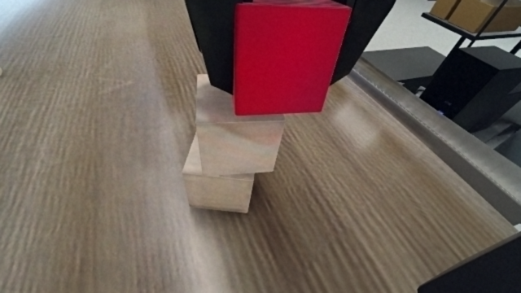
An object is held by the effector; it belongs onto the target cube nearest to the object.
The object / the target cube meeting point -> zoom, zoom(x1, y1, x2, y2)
zoom(140, 0, 430, 290)
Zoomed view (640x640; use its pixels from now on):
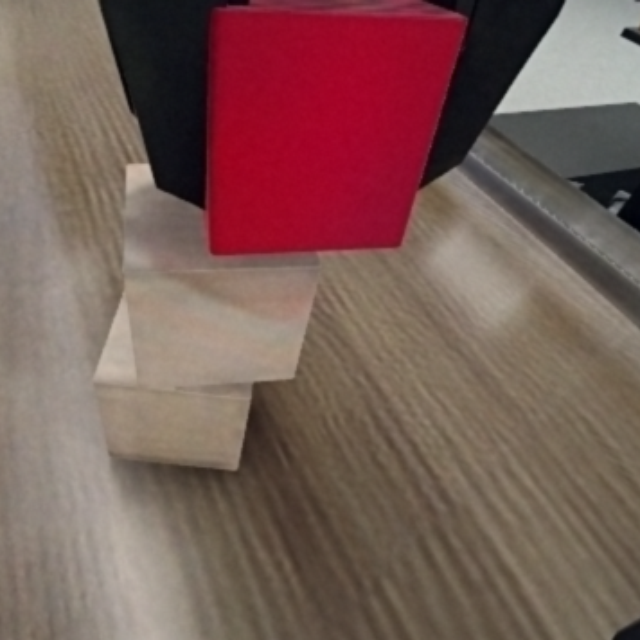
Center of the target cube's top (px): (216, 209)
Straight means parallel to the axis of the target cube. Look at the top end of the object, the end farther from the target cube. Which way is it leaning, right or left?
Left
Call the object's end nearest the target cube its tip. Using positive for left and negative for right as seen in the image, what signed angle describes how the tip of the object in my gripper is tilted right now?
-3.0°
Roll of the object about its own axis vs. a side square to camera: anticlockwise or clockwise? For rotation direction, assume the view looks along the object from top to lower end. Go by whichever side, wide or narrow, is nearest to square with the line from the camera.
Anticlockwise
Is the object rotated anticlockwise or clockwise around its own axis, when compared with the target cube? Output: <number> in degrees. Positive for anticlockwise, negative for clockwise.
0.6
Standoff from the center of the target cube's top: 0.29 cm
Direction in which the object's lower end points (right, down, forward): [-0.07, 0.75, 0.66]
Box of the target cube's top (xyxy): [120, 160, 324, 271]
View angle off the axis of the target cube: 54.7°
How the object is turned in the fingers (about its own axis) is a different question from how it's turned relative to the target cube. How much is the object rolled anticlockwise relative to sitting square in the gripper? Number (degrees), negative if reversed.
-7.5
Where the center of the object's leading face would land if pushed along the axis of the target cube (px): (286, 218)
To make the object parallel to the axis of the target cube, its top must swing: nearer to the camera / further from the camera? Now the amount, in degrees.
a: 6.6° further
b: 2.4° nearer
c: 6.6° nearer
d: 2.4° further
c
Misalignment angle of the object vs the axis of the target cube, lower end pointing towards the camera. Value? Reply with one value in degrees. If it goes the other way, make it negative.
6.6
